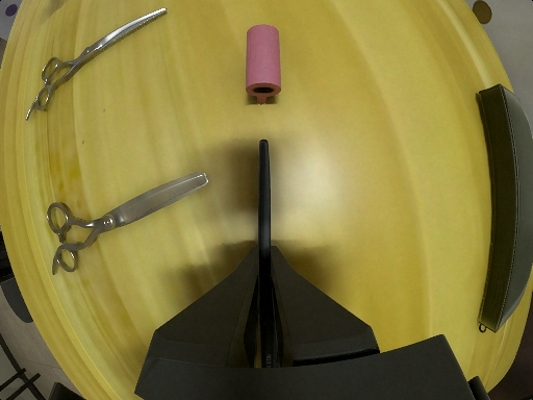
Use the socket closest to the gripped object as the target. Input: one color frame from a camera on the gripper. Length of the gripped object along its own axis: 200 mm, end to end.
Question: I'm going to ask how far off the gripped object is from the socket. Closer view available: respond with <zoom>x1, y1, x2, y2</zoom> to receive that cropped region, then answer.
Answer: <zoom>170, 40, 330, 200</zoom>
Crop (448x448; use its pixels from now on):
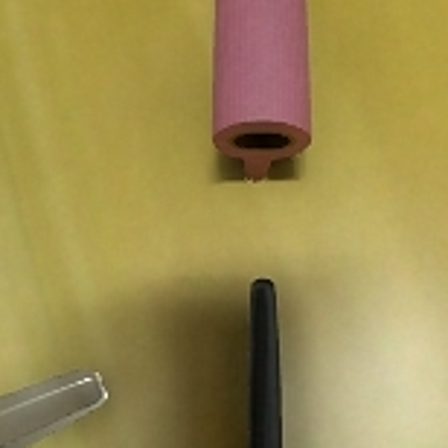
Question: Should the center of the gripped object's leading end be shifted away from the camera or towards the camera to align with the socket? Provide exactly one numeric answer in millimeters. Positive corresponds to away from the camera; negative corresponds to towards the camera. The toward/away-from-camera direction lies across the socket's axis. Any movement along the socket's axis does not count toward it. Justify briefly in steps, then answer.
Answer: Leading end at (262, 278), socket at (261, 141)
Gap along the axis ≈ 24.1 mm
Pushed straight in, it lands at (261, 158)
Its miss has a component of 16.7 px away from the camera
Scale that way ≈ 2.1 px/mm
Offset = 16.7 / 2.1 = 8.0 mm
Answer: -8.0
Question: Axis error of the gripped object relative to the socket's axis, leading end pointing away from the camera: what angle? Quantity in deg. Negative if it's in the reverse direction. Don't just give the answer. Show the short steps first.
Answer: If it were straight, the gripped object would be seen about 78° from end-on
It's seen about 77° from end-on
Its back end leans 78 - 77 = 1° towards the camera, so its leading end points away from the camera
Answer: 1
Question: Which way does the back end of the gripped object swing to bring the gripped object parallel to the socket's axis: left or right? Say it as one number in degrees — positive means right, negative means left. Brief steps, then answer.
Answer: Leading end at (262, 278)
20 mm back along its center line: (262, 386)
If it were straight, that would be at (264, 386)
The difference has a component of 1.5 px left
At about 5.51 px/mm, that's 1.5 / 5.51 = 0.3 mm
Its back end leans asin(0.3 / 20) = 1° that way, so its leading end points right
Answer: 1
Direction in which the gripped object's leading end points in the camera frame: [0.00, -1.00, -0.04]
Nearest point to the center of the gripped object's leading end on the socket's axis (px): (263, 268)
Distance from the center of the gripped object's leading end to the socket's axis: 8.0 mm
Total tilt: 1°
